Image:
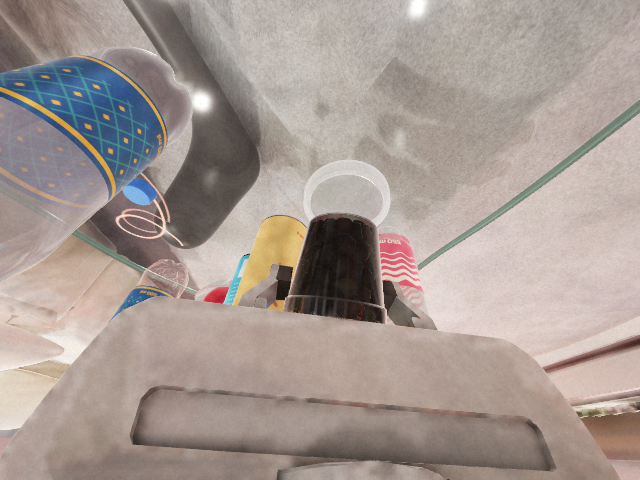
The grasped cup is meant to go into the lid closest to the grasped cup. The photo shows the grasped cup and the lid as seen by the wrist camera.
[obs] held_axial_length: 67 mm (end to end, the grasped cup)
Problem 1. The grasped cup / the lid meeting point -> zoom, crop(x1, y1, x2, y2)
crop(220, 140, 450, 370)
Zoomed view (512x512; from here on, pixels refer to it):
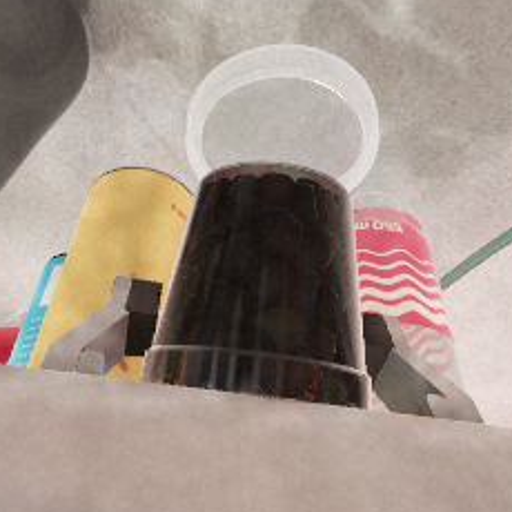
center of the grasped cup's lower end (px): x=272, y=196
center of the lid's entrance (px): x=280, y=150
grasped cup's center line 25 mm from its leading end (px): x=265, y=269
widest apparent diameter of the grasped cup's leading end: 155 px
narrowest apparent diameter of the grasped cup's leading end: 63 px
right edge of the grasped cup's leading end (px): x=351, y=202
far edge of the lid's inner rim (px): x=280, y=208
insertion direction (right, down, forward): [0.07, -0.74, 0.67]
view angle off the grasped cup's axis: 66°
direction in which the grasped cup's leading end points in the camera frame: [0.12, -0.93, 0.35]
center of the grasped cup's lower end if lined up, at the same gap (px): x=281, y=195
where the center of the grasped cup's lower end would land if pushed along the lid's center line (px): x=272, y=151
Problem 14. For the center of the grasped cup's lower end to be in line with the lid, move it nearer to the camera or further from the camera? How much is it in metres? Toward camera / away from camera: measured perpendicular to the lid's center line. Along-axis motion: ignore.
0.0003 m nearer
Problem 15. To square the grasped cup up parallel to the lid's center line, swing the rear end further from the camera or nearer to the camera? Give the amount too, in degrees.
21° nearer
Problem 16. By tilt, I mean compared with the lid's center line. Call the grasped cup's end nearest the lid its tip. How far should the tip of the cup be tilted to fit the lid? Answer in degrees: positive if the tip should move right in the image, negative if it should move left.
-5°
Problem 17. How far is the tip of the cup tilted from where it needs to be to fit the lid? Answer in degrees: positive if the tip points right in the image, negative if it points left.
+5°
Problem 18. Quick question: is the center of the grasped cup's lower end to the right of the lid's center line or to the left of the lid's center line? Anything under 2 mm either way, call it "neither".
left
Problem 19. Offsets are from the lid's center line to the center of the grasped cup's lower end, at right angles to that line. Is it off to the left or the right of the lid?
left
